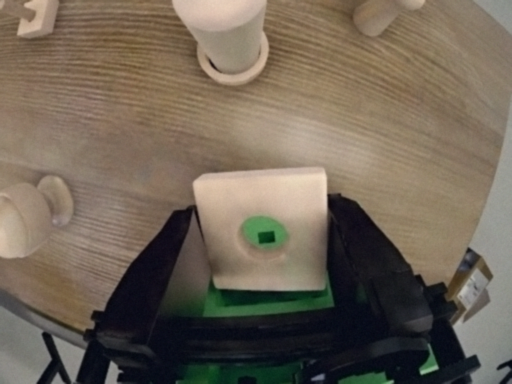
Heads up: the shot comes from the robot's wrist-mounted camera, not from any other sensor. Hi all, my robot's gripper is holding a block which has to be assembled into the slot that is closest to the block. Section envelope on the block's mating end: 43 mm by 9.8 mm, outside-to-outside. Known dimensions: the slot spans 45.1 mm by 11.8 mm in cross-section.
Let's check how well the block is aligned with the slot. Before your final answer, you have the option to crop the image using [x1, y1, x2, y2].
[170, 150, 380, 360]
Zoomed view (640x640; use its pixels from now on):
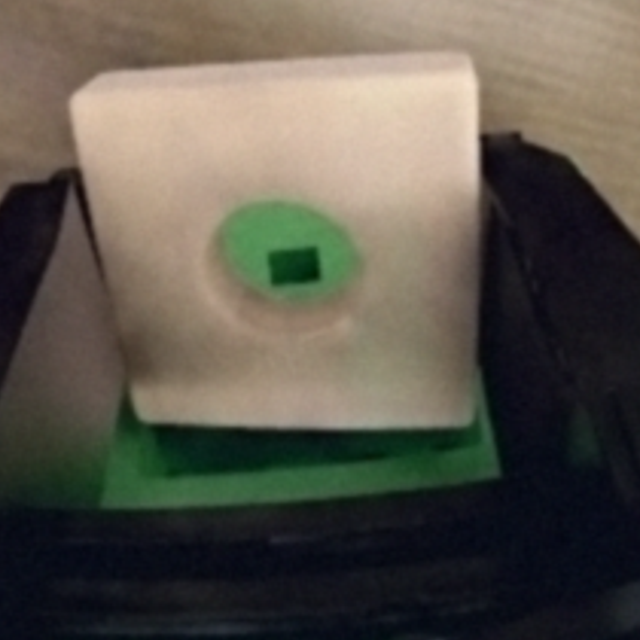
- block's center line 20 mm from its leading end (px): (288, 273)
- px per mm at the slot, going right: 7.6
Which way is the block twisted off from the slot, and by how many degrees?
Clockwise, 10°
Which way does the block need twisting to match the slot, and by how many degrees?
Counterclockwise, 10°
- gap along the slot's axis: 4.4 mm
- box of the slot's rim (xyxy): [135, 375, 485, 478]
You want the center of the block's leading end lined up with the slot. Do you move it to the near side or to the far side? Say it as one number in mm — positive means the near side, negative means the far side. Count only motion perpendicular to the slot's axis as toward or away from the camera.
0.4
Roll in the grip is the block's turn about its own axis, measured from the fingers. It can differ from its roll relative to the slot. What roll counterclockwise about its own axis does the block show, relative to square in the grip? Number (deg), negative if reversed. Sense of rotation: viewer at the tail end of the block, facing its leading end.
-10
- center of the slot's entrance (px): (307, 430)
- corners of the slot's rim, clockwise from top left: (142, 408), (467, 375), (485, 444), (135, 478)
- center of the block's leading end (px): (304, 408)
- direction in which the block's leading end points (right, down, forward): [0.12, 0.94, 0.31]
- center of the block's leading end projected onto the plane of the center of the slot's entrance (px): (307, 428)
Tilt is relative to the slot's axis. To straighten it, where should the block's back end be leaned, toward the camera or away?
It should be leaned toward the camera.
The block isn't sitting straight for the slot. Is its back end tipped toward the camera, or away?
Away
